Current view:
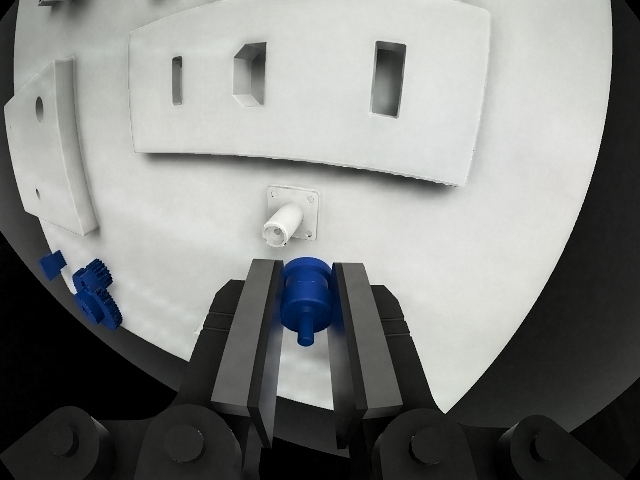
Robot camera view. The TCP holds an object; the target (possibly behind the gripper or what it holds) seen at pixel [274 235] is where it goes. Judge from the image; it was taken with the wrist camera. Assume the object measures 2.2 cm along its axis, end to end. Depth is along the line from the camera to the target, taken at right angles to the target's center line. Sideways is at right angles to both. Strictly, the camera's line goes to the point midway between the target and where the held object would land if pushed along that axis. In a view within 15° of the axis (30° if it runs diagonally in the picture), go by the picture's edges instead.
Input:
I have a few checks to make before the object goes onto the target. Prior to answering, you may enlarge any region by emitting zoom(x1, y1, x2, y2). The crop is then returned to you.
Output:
zoom(230, 170, 400, 340)
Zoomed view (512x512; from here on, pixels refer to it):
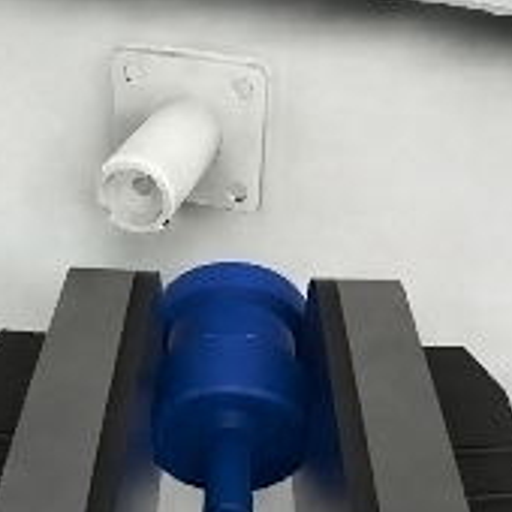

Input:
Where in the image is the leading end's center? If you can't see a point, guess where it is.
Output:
[232, 320]

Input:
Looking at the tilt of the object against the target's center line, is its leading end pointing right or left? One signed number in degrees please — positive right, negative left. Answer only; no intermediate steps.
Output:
-15

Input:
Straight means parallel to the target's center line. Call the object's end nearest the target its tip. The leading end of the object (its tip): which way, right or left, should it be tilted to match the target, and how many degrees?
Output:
Right, 15°

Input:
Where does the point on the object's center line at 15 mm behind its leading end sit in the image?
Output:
[229, 450]

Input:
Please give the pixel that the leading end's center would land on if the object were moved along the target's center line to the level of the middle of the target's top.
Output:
[249, 283]

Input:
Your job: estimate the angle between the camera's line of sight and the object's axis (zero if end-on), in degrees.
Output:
42

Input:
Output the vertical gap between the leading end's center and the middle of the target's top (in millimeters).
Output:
6.1

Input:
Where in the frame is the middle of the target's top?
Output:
[133, 197]

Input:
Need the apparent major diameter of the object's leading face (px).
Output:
157

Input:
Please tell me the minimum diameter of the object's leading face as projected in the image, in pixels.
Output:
118

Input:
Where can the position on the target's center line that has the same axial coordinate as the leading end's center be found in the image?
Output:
[107, 229]

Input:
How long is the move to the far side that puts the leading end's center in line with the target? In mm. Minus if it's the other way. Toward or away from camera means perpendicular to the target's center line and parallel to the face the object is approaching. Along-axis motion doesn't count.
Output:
-1.3

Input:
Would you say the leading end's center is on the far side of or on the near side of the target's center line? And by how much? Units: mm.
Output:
1.3 mm to the far side

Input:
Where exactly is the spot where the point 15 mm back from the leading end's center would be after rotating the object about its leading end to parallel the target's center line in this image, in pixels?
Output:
[177, 436]
